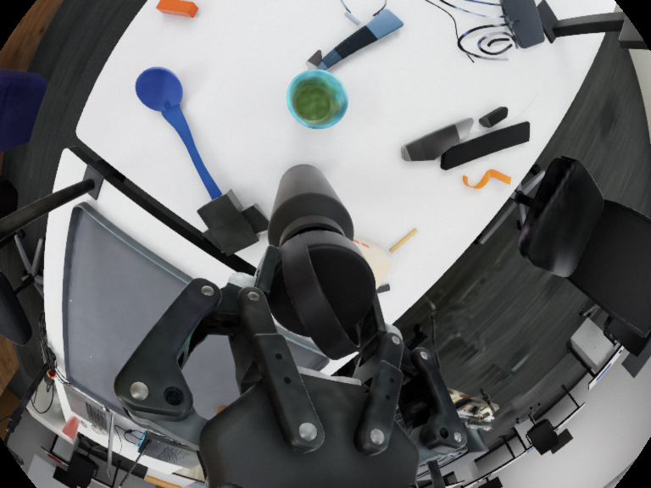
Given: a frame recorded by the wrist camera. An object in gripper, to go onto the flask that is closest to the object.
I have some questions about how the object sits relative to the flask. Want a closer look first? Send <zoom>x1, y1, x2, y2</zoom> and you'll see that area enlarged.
<zoom>160, 170, 410, 420</zoom>
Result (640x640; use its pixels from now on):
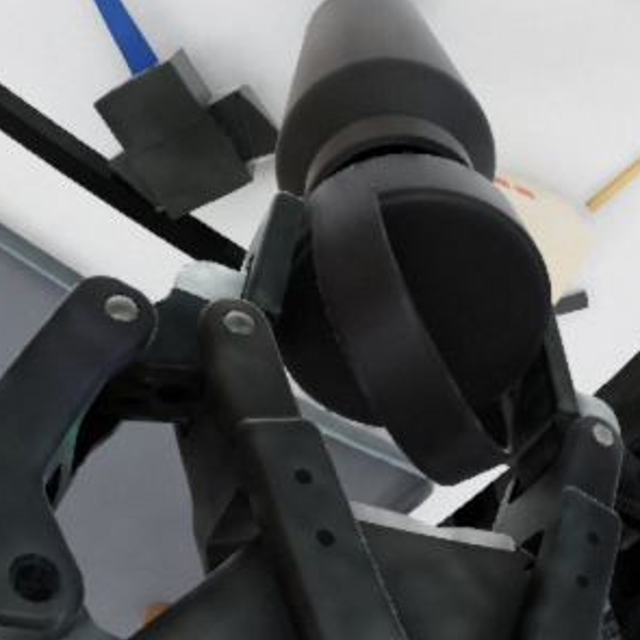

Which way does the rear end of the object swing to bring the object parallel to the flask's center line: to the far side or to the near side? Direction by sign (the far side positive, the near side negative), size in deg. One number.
+3

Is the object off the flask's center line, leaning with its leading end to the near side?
No

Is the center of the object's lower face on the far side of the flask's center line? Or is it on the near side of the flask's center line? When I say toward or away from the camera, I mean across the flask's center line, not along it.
Near side

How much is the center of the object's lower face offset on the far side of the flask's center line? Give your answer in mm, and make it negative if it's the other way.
-2.6
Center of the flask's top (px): [395, 221]
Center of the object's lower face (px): [404, 272]
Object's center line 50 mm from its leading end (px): [431, 409]
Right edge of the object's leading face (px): [527, 250]
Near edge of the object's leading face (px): [384, 154]
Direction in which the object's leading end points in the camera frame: [-0.12, -0.37, 0.92]
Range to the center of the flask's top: 18.7 cm
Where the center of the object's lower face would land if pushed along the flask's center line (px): [394, 213]
